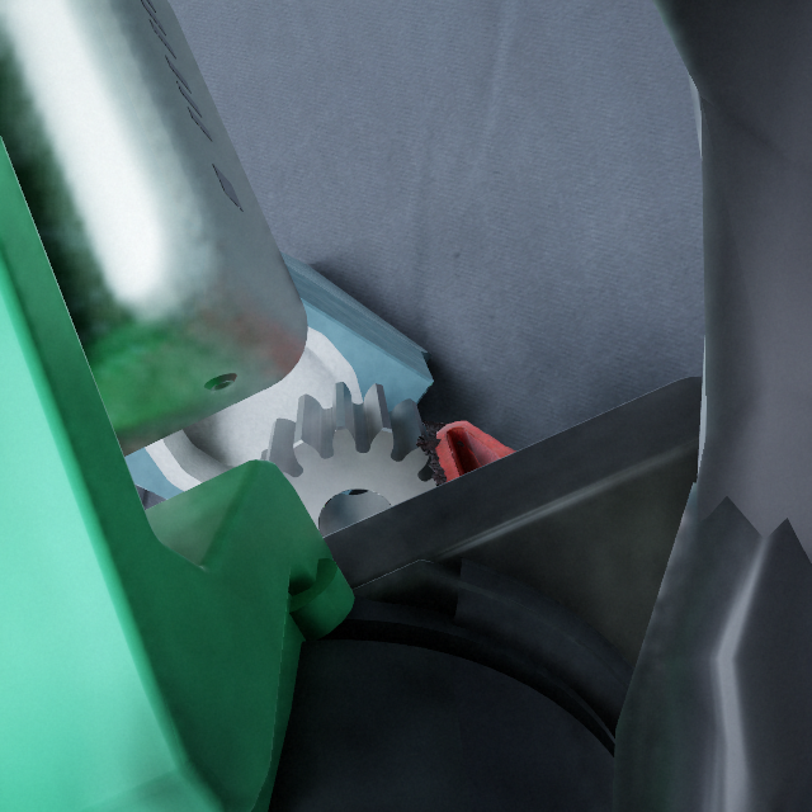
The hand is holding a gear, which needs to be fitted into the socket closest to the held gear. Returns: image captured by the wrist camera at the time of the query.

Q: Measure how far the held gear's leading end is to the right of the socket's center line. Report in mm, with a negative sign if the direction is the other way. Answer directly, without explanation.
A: 24.4
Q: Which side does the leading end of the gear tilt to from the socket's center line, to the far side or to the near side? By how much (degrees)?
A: Far side, 1 degree
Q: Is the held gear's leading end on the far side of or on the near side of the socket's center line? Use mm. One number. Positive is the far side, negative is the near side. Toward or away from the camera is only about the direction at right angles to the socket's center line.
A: 2.9
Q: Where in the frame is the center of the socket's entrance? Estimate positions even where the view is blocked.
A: [253, 418]
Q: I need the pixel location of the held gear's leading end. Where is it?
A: [353, 465]
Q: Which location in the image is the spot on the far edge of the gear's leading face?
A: [348, 543]
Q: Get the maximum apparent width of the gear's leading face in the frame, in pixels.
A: 181 px
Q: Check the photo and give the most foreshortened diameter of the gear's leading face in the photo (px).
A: 162 px
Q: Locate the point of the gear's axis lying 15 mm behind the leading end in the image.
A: [355, 497]
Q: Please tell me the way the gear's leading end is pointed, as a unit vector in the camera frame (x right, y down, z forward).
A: [-0.10, -0.38, 0.92]
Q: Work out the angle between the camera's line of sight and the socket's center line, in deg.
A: 25 degrees
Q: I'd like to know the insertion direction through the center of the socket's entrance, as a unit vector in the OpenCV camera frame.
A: [-0.12, -0.40, 0.91]
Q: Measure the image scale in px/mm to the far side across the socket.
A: 3.6
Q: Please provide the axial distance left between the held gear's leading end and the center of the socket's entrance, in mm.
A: 19.2 mm
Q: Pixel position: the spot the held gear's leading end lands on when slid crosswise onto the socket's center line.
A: [246, 452]
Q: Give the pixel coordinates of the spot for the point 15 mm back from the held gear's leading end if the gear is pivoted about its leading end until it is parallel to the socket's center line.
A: [357, 499]
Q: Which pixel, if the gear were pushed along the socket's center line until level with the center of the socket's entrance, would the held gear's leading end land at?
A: [349, 430]
